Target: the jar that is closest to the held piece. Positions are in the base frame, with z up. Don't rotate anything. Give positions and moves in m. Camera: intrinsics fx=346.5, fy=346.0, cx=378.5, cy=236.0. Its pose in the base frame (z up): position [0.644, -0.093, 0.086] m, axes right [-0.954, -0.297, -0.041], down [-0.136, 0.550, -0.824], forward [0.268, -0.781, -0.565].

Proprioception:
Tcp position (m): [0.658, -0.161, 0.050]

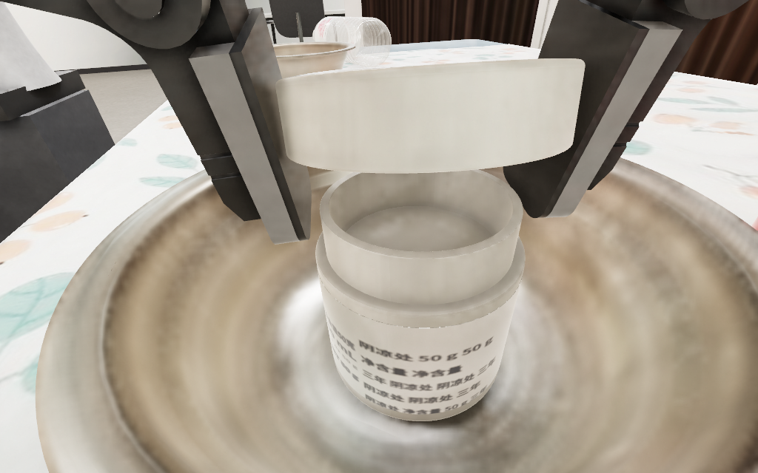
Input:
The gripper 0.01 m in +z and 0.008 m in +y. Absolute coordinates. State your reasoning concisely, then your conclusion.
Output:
Now at [0.658, -0.161, 0.050]
Move by [0.000, 0.008, 0.010]
x: 0.658 + 0.000 = 0.658
y: -0.161 + 0.008 = -0.153
z: 0.050 + 0.010 = 0.060
So: [0.658, -0.153, 0.060]
